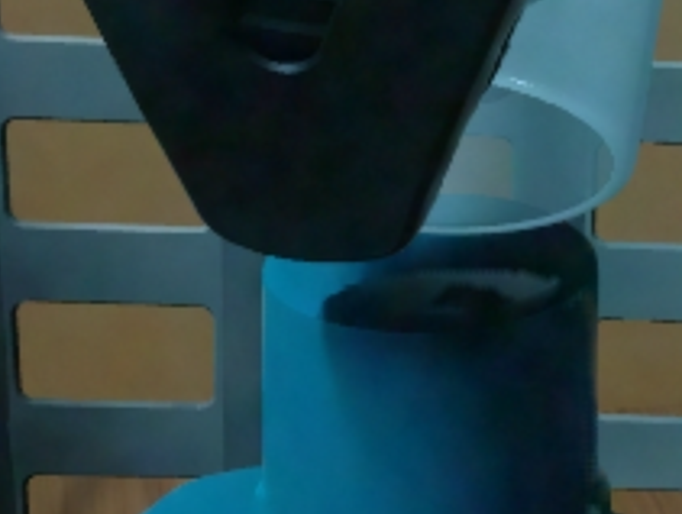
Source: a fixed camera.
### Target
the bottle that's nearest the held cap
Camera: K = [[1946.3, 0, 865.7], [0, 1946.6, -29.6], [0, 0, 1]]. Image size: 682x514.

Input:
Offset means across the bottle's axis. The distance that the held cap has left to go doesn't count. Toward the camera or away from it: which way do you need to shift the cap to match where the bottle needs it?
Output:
Away
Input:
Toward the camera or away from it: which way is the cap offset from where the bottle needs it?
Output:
Toward
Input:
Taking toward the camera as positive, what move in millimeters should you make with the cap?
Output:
-1.7 mm
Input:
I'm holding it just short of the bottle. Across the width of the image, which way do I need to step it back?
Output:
To the right.
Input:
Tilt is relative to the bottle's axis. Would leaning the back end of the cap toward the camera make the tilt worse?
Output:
Yes
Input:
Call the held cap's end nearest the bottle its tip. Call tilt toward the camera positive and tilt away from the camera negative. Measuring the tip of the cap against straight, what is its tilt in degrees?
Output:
-2°
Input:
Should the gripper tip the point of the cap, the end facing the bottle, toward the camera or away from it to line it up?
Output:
Toward the camera
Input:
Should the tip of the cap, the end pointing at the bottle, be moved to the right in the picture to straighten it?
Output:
Yes
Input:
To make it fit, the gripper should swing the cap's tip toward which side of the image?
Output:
Right
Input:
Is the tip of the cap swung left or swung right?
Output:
It's swung left.
